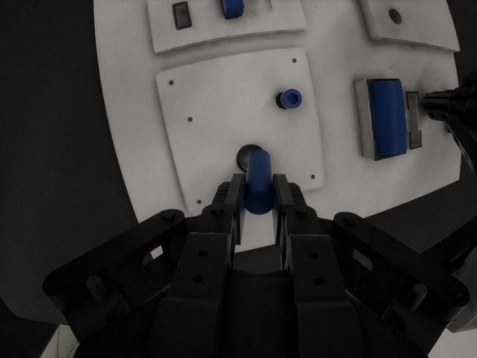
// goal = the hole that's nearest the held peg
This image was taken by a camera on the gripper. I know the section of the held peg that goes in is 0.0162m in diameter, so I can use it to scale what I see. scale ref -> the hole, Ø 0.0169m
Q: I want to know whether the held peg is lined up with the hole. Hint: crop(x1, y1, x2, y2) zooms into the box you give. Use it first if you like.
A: crop(230, 110, 330, 210)
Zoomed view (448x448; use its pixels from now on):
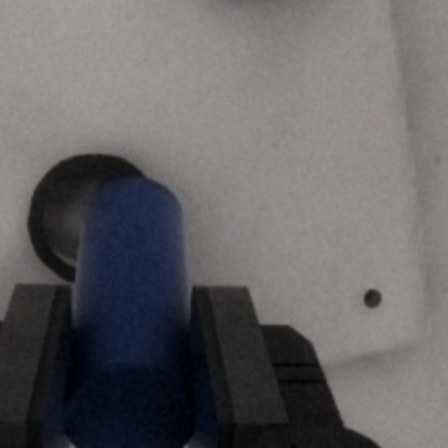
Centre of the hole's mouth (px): (96, 221)
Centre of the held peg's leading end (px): (133, 221)
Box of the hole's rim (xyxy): [43, 169, 147, 272]
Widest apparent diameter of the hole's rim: 106 px
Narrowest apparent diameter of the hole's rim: 102 px
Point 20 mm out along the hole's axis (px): (115, 245)
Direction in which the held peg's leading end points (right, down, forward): [0.09, -0.54, 0.84]
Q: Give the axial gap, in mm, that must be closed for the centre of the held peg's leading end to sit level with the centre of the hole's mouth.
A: Hard to tell from nearly end-on: probably 0 to 10 mm. A side view would settle it.
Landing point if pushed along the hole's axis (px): (128, 216)
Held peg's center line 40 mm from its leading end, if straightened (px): (190, 280)
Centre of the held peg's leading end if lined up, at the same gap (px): (99, 225)
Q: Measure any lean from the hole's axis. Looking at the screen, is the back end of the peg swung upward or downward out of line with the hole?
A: downward
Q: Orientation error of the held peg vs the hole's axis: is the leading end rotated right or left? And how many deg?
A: Right, 10 degrees
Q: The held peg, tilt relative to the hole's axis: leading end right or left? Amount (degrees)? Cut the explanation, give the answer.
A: Right, 10 degrees
